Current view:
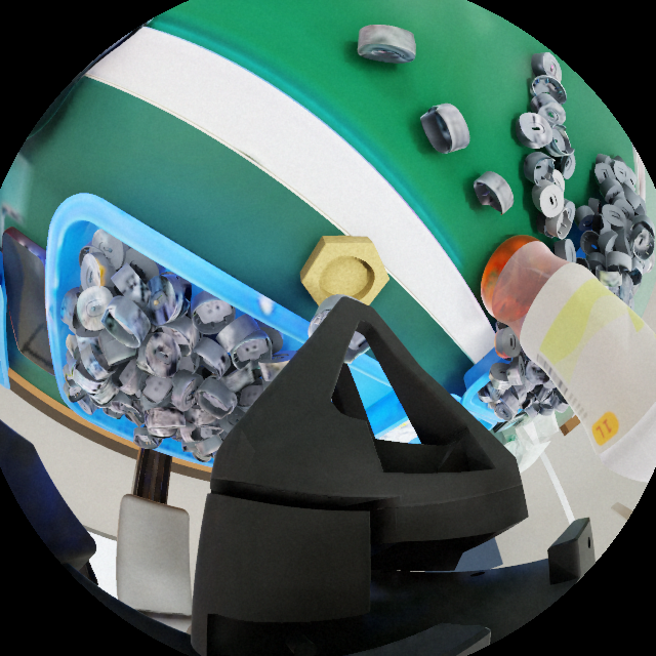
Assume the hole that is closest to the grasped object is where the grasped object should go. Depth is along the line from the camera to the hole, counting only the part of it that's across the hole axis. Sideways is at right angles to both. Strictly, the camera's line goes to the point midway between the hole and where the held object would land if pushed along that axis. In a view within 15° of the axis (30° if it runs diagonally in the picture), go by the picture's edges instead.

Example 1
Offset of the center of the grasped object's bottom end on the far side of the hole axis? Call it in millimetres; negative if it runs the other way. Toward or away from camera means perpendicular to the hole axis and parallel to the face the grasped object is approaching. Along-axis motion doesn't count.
-4.1

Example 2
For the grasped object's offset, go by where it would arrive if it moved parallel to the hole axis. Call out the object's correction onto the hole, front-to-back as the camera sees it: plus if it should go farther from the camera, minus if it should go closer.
+4.1 mm

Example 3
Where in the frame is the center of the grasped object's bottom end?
(346,321)

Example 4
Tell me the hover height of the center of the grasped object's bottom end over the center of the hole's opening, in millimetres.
38.3 mm

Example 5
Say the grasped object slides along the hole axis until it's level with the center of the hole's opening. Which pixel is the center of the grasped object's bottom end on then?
(331,280)

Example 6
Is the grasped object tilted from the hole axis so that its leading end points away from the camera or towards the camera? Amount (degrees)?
Away, 14°

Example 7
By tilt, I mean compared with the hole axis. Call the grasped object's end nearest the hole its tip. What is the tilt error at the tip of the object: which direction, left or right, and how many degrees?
Right, 19°

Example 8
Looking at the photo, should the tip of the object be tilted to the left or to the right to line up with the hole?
To the left.

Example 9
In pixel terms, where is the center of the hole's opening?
(347,280)
